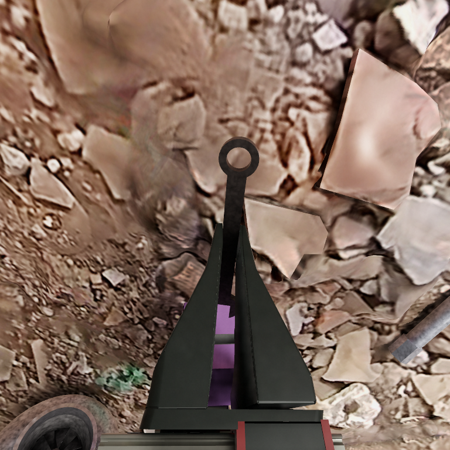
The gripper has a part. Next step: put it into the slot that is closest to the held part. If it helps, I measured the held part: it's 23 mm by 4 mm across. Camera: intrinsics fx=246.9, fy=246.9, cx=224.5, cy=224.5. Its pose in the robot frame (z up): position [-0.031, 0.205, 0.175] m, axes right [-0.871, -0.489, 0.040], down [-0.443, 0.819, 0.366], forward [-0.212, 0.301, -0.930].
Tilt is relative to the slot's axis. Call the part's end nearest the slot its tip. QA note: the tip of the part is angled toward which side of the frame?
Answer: Left
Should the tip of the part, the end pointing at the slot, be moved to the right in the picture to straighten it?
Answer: Yes
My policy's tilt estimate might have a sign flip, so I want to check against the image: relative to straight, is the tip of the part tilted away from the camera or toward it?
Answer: The tip is tilted away from the camera.
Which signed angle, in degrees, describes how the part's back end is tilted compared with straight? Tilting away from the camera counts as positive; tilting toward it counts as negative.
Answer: -13°
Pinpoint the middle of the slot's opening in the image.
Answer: (218, 339)
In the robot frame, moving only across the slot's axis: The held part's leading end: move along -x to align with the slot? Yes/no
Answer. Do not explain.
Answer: No
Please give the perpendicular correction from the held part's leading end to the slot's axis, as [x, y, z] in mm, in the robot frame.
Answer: [2.1, 1.1, 0.1]
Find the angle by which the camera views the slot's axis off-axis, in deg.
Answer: 44
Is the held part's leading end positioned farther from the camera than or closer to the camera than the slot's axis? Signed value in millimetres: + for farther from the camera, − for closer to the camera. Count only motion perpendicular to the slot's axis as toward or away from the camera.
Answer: +0.2
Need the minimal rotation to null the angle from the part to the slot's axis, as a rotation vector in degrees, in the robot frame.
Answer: [12, 6, 2]
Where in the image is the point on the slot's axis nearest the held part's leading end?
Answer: (218, 314)
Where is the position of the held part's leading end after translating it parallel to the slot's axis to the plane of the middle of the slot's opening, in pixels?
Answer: (221, 339)
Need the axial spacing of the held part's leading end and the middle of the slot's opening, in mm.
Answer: 22.9
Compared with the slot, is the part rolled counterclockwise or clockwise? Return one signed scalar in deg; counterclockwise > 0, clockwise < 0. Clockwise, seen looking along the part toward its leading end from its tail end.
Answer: -8
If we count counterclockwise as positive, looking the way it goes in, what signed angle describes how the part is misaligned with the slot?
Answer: -8°
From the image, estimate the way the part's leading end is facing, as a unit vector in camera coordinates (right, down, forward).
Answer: [-0.07, 0.82, 0.57]
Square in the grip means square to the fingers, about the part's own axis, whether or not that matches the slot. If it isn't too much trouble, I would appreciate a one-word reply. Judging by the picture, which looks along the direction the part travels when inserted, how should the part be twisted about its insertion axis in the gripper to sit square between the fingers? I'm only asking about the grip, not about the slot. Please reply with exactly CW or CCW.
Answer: CCW
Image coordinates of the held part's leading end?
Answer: (221, 314)
